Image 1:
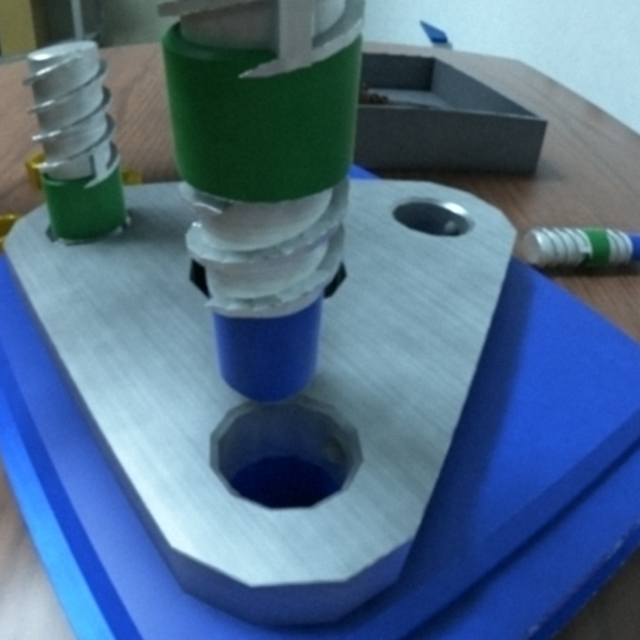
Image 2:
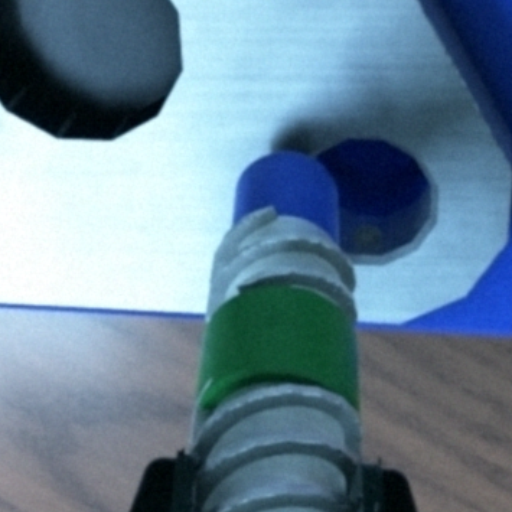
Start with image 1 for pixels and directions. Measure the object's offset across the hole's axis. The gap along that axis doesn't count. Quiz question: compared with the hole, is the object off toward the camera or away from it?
Away from it
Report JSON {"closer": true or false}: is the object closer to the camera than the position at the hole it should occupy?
{"closer": false}
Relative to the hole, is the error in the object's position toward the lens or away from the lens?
Away from the lens
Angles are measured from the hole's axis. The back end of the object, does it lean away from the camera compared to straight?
No
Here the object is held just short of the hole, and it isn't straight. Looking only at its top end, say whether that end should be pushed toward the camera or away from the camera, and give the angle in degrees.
Away from the camera, 8°
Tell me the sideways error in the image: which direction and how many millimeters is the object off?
Left, 3.0 mm
